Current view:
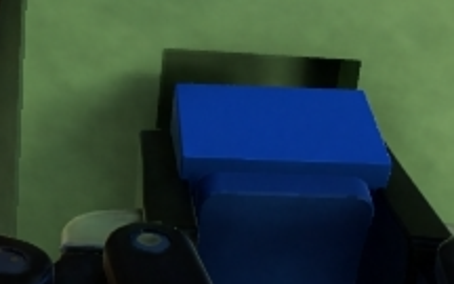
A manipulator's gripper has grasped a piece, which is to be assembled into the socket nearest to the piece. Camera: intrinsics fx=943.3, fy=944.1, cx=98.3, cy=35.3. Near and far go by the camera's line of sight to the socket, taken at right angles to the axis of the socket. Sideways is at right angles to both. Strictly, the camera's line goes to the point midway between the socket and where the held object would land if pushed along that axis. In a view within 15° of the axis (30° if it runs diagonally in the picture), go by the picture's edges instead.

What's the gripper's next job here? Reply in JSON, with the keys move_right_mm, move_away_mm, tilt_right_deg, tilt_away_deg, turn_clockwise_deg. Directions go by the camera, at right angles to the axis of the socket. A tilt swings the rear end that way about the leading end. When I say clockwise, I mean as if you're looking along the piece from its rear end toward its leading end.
{"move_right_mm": -0.2, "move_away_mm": 0.1, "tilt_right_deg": 6, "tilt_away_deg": -13, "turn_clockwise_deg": 1}
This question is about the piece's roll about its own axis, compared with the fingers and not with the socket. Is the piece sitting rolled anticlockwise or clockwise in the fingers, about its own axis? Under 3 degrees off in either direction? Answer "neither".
neither
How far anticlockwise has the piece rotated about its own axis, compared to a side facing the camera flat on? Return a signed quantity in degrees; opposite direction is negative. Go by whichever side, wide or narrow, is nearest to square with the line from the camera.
-16
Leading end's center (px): (257, 159)
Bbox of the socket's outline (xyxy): [146, 47, 361, 237]
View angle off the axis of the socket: 26 degrees
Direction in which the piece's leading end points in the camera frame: [0.01, -0.54, 0.84]
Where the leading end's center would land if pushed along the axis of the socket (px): (252, 145)
